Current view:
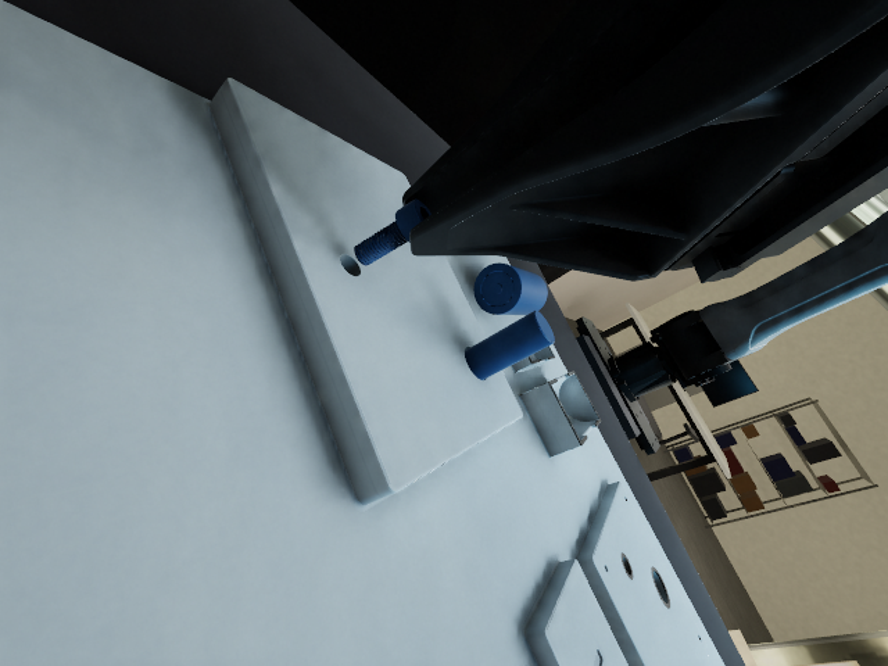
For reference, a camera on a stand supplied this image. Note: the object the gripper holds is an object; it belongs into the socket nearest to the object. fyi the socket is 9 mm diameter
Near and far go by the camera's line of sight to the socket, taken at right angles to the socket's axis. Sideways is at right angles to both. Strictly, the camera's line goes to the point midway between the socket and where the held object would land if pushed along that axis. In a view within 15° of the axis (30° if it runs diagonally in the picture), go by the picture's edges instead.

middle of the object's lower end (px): [361, 256]
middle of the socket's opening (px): [350, 265]
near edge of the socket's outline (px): [345, 269]
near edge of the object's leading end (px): [356, 259]
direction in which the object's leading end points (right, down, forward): [-0.83, 0.38, 0.41]
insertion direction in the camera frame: [-0.76, 0.47, 0.45]
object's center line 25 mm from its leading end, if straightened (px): [413, 212]
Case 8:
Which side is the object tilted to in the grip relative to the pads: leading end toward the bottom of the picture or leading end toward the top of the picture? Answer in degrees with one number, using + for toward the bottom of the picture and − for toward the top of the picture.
3.5
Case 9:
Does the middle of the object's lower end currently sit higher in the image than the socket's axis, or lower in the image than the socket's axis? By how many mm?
0.0 mm
